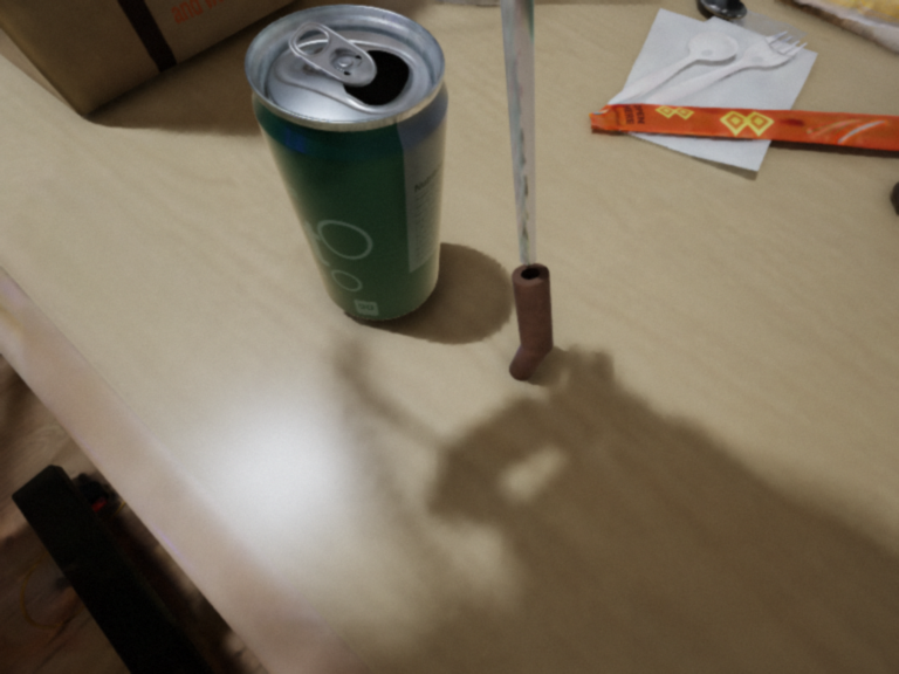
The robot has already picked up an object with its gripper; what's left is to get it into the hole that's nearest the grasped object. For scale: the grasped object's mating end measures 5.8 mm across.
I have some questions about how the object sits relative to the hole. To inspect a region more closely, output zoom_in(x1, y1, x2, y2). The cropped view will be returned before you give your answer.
zoom_in(440, 160, 600, 320)
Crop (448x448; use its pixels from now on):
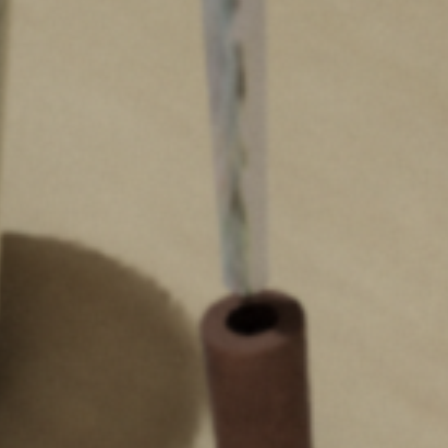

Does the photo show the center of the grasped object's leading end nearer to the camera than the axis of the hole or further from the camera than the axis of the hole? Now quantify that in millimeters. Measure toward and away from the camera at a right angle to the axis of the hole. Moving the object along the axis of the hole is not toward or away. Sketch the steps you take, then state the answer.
Leading end at (245, 275), hole at (252, 319)
Gap along the axis ≈ 6.4 mm
Pushed straight in, it lands at (250, 318)
Its miss has a component of 0.5 px further from the camera
Scale that way ≈ 4.79 px/mm
Offset = 0.5 / 4.79 = 0.1 mm
Answer: 0.1 mm further

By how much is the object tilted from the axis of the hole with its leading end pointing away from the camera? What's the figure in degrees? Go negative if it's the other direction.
19

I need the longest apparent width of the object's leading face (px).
49

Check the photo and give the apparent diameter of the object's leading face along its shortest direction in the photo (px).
39

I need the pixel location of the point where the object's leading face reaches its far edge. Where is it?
(244, 255)

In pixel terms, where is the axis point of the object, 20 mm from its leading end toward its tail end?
(241, 158)

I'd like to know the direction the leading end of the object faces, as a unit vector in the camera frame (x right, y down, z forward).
[0.20, 0.44, 0.88]

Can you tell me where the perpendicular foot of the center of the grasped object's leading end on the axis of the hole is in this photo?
(248, 275)
